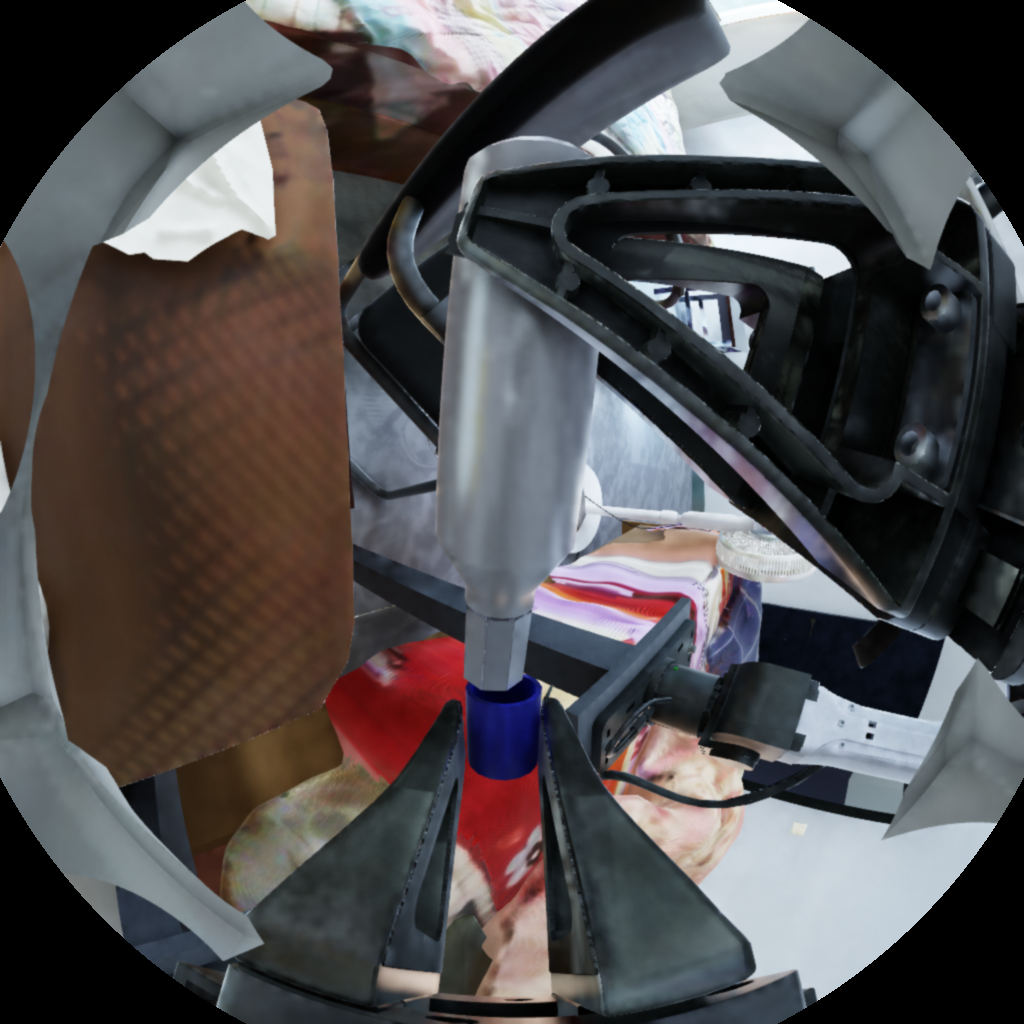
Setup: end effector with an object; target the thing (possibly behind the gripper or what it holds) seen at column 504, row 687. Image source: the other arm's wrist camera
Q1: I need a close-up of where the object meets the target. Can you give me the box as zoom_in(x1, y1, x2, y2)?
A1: zoom_in(320, 460, 640, 780)
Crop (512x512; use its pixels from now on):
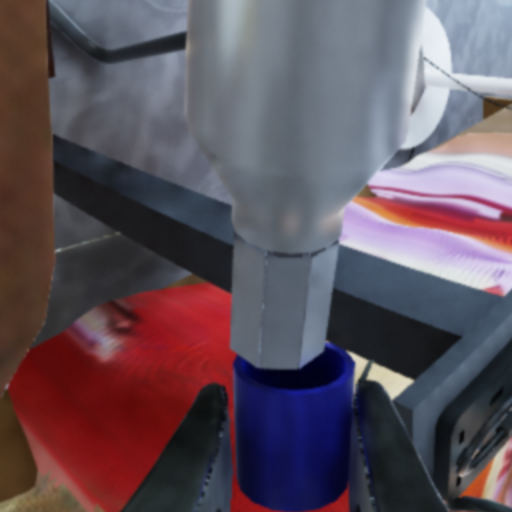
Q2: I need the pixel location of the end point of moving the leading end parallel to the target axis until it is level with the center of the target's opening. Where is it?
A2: (276, 373)
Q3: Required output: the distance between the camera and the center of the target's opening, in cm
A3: 9.6 cm
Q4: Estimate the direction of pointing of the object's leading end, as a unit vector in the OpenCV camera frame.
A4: [-0.09, 0.95, 0.31]
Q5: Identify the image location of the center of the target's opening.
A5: (294, 364)
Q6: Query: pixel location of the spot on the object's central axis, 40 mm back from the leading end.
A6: (300, 61)
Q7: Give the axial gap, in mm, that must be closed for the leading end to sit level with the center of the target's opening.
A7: 6 mm
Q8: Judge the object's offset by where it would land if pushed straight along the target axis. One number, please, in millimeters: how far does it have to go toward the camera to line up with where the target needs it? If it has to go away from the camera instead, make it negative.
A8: -3 mm
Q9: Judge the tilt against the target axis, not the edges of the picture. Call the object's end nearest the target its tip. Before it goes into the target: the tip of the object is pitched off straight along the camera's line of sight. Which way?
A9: Away from the lens
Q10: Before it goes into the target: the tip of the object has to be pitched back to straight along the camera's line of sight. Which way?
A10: Toward the lens
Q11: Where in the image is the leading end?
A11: (276, 337)
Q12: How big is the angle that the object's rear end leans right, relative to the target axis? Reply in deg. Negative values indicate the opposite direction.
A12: +4
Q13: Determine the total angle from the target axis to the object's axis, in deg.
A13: 15°
